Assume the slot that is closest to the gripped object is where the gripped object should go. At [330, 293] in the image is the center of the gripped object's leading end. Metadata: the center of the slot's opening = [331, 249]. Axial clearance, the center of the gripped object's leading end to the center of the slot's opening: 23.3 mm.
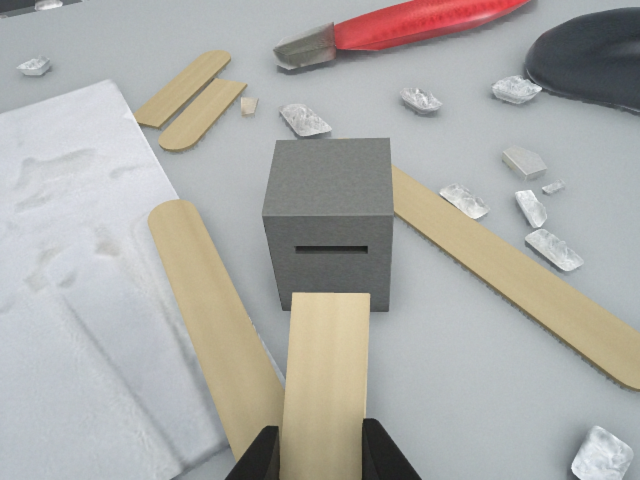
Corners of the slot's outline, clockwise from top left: [294, 246], [367, 245], [367, 253], [295, 253]
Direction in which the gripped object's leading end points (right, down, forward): [0.06, -0.97, 0.24]
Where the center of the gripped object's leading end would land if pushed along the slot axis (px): [334, 223]
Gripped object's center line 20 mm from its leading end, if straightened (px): [326, 369]
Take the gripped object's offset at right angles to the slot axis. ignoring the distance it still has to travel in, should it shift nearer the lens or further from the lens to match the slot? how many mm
further from the lens, 10.8 mm
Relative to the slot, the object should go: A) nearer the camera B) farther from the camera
B
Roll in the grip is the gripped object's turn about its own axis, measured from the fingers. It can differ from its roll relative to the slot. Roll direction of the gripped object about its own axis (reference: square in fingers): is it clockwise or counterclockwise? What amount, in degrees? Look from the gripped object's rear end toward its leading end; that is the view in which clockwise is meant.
20° counterclockwise
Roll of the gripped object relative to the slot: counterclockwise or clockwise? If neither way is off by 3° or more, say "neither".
Counterclockwise
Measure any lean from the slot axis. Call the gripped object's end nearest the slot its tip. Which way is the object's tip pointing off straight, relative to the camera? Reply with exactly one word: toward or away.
toward
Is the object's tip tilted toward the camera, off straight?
Yes.
